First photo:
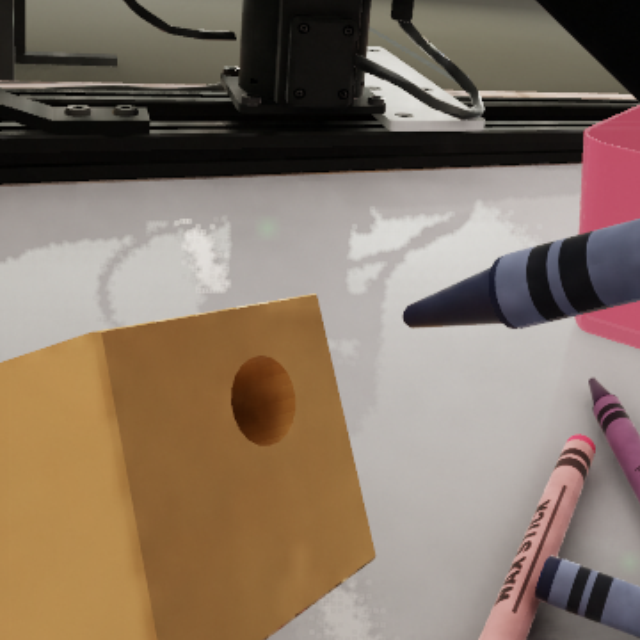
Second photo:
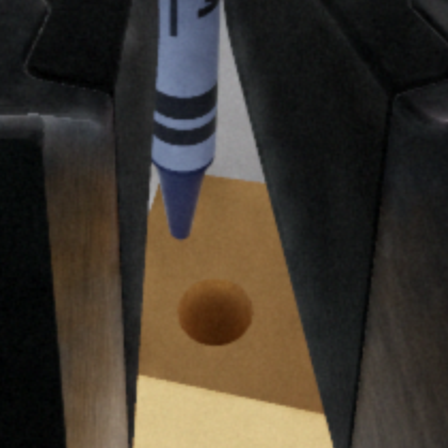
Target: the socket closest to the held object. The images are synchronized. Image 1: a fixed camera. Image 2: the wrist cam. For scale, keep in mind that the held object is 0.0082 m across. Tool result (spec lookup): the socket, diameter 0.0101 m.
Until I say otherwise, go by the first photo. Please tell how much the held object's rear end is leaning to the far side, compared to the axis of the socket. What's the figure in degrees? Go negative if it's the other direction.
-7

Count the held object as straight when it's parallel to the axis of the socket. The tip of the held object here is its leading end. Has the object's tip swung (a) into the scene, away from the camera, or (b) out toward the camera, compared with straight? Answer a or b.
a

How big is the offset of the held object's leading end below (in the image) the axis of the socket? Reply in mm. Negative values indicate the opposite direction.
-4.2

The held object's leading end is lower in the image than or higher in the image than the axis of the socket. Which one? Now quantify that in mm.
Higher, 4.2 mm

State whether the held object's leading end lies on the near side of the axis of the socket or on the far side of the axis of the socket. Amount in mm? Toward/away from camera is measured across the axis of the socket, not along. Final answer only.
Far side, 1.6 mm

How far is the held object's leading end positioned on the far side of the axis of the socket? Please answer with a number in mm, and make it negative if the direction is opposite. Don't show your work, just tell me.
1.6

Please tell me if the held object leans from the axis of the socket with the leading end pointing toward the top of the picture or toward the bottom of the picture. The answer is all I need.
Up

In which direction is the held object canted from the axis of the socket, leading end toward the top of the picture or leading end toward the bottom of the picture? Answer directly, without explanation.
Up
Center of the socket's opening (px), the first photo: [264, 399]
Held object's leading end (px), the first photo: [407, 317]
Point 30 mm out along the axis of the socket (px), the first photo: [497, 328]
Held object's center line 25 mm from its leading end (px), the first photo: [601, 269]
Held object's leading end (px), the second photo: [180, 234]
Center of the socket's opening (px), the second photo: [215, 311]
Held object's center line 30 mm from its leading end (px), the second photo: [182, 40]
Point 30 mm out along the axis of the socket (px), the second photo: [189, 145]
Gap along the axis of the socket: 19.0 mm
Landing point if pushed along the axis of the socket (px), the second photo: [197, 336]
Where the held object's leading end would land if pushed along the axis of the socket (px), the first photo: [266, 361]
